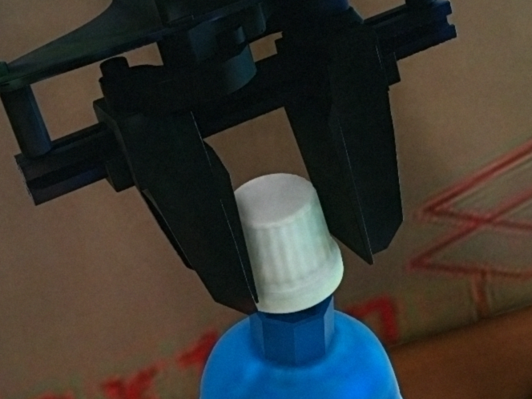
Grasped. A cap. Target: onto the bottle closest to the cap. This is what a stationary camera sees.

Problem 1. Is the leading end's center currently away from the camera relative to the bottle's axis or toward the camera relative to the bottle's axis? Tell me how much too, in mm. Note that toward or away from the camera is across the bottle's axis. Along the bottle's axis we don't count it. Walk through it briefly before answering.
Leading end at x=289, y=279, bottle at x=290, y=298
Gap along the axis ≈ 8.8 mm
Pushed straight on, it lands at x=291, y=306
Its miss has a component of 8.3 px toward the camera
Scale that way ≈ 2.84 px/mm
Offset = 8.3 / 2.84 = 2.9 mm
Answer: toward, 2.9 mm

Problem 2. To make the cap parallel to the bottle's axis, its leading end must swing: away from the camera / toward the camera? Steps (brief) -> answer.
If it were straight, the cap would be seen about 48° from end-on
It's seen about 52° from end-on
Its upper end leans 52 - 48 = 4° away from the camera, so its leading end points toward the camera
Answer: away
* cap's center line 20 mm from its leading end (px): x=273, y=211
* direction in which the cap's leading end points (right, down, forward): [0.20, 0.81, 0.55]
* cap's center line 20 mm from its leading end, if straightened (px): x=285, y=212
